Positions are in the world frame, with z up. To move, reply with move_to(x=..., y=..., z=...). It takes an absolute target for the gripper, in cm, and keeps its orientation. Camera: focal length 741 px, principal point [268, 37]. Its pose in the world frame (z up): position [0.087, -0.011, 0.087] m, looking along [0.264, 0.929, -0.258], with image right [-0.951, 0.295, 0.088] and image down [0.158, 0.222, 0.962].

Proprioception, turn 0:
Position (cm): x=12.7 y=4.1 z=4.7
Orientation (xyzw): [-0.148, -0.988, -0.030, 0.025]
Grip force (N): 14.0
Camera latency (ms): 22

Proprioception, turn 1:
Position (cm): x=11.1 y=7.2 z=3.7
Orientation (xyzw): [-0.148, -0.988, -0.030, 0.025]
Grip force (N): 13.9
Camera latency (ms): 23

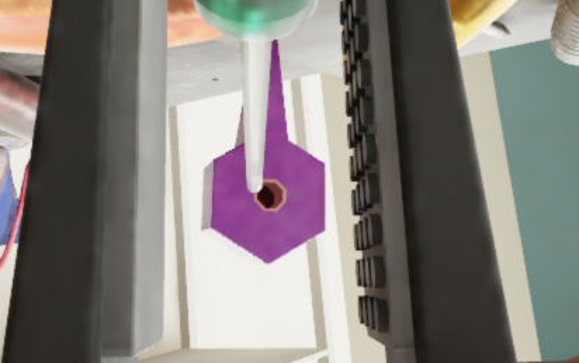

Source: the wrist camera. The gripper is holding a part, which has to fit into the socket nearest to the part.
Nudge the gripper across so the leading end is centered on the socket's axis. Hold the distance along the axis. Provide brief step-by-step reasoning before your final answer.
Now at x=11.1 y=7.2 z=3.7
Move by x=-0.7 y=0.4 z=0.3
x: 11.1 - 0.7 = 10.4
y: 7.2 + 0.4 = 7.6
z: 3.7 + 0.3 = 4.0
So: move_to(x=10.4, y=7.6, z=4.0)
